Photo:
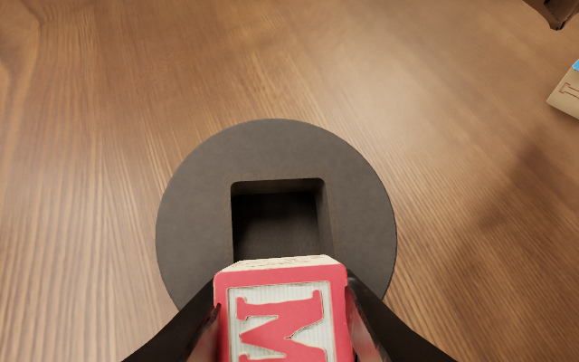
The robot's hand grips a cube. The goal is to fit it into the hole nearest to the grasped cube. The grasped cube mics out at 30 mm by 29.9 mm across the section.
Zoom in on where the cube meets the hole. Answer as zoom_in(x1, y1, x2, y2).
zoom_in(140, 72, 430, 362)
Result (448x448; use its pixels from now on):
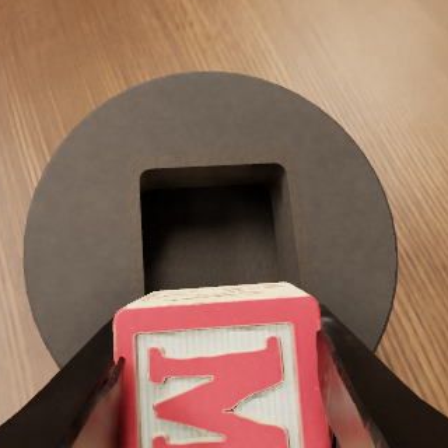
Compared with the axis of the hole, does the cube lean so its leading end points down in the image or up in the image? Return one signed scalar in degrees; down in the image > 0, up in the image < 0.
-9
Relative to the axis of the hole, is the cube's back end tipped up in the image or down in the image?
down
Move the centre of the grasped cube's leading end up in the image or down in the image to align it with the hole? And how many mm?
up, 26.8 mm
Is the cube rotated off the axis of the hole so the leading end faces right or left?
right
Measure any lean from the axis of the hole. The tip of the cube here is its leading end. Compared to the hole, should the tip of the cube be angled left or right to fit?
Left.
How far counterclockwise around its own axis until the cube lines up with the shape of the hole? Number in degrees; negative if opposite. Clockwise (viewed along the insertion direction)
1
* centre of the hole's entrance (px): (220, 238)
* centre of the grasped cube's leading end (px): (225, 364)
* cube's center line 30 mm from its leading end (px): (222, 408)
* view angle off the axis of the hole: 13°
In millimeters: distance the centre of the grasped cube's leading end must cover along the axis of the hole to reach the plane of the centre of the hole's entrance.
Hard to tell when looking along the axis: probably 0 to 13 mm. A side view would settle it.
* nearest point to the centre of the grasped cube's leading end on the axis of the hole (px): (226, 229)
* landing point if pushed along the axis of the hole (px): (218, 362)
